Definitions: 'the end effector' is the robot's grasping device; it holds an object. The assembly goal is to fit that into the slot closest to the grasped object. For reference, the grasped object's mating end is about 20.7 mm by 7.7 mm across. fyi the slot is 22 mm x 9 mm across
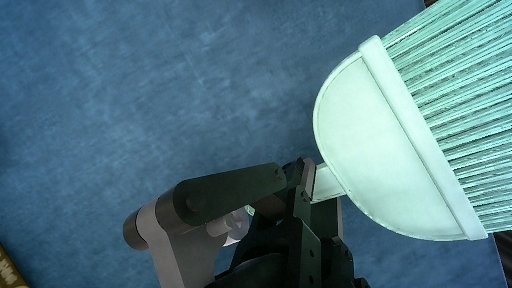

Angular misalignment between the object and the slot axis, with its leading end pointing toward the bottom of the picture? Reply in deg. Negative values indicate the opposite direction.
-2
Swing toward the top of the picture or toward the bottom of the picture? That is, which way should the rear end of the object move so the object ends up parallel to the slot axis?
up
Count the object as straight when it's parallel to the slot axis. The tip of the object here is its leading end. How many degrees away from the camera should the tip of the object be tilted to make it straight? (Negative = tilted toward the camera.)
-10°
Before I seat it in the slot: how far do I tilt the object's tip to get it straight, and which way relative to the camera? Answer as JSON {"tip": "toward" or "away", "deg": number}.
{"tip": "toward", "deg": 10}
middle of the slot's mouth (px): (233, 214)
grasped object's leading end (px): (248, 208)
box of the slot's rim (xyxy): [224, 200, 243, 228]
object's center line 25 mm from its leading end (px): (272, 199)
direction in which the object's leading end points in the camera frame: [-0.73, 0.40, 0.55]
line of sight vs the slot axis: 54°
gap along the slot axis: 0.0149 m
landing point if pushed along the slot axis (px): (233, 214)
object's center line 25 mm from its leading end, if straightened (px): (274, 197)
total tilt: 10°
